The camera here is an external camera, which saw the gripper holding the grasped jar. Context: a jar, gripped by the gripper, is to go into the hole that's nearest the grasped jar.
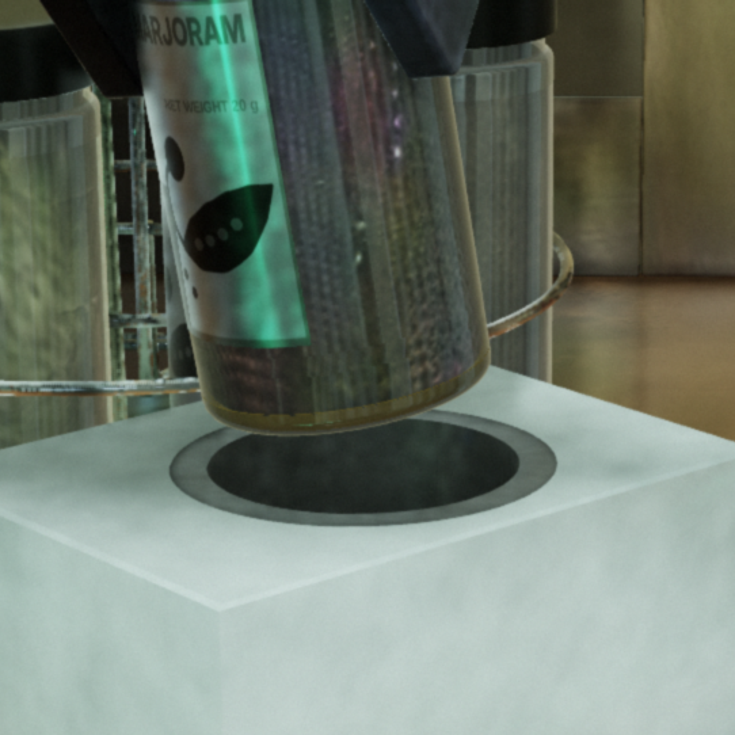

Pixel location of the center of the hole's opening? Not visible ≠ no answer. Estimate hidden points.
(363, 463)

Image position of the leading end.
(349, 389)

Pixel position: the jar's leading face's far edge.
(348, 347)

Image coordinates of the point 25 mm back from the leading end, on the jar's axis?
(322, 229)

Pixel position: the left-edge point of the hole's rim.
(206, 466)

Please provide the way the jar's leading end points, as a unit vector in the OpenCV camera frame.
[0.14, 0.93, 0.34]

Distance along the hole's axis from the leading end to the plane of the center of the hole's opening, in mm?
11.4 mm

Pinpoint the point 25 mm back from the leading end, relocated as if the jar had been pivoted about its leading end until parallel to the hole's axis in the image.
(345, 227)

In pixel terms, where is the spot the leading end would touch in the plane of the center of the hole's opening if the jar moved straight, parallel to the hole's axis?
(350, 461)

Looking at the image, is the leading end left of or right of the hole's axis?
Left

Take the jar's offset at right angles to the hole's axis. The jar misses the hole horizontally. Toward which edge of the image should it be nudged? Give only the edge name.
right

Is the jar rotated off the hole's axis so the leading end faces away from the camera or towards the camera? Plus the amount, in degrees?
Away, 1°

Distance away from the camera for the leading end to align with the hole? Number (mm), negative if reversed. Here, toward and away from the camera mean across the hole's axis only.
-1.0

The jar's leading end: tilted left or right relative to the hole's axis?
Right

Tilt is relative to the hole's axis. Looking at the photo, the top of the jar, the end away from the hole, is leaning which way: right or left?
left
